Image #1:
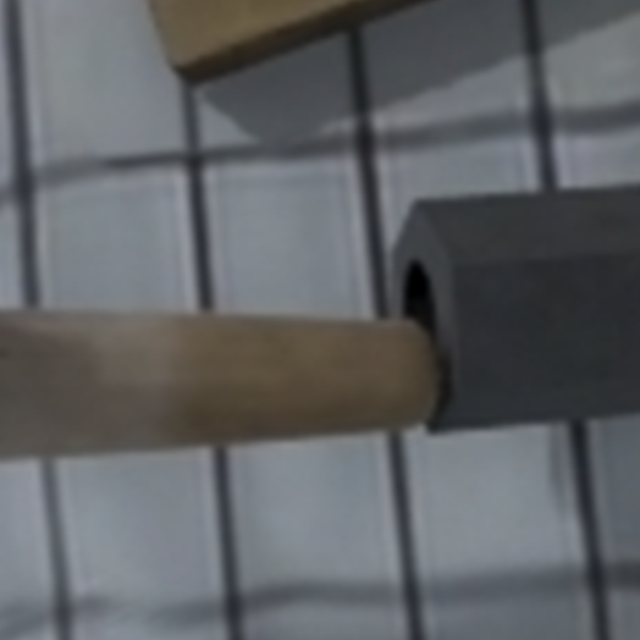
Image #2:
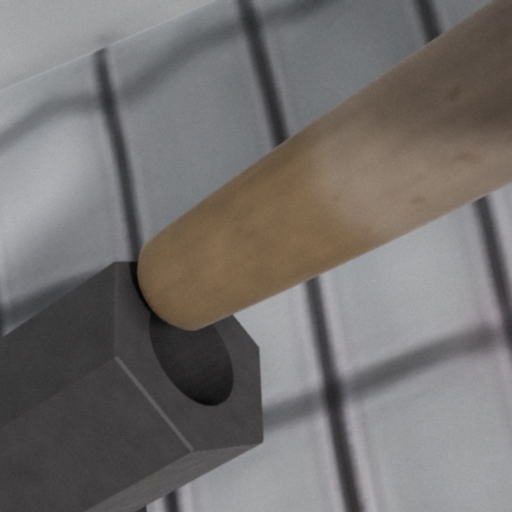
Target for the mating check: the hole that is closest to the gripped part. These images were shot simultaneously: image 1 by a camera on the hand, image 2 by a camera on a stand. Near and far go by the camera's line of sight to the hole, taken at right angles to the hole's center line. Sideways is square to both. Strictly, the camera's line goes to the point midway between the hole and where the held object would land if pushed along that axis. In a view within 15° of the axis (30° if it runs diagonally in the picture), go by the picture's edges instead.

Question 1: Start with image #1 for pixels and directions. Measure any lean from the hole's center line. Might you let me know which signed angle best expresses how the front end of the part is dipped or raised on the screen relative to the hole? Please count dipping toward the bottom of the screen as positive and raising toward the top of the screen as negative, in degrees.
+4°

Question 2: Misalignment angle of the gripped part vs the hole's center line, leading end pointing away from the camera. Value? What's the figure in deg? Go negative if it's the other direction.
+1

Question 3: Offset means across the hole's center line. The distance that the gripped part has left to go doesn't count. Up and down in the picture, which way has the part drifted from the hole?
Down

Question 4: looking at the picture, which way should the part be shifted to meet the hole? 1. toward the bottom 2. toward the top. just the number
2

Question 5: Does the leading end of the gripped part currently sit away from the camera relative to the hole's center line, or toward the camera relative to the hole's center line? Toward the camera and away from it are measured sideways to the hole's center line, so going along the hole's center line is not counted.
toward

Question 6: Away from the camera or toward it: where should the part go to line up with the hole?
Away from it
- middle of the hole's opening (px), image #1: (419, 317)
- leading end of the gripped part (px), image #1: (428, 374)
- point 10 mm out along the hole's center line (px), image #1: (364, 322)
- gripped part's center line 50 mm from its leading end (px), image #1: (134, 380)
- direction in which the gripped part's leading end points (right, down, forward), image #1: [0.99, 0.00, 0.15]
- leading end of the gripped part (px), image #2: (164, 289)
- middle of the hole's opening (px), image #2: (191, 351)
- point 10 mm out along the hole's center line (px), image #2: (233, 326)
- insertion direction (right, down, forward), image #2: [-0.65, 0.42, 0.64]
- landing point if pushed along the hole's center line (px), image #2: (159, 293)
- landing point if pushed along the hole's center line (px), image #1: (436, 374)

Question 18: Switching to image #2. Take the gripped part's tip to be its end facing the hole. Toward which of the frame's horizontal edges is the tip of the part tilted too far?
Toward the top edge

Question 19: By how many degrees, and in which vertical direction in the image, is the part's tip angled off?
2° up
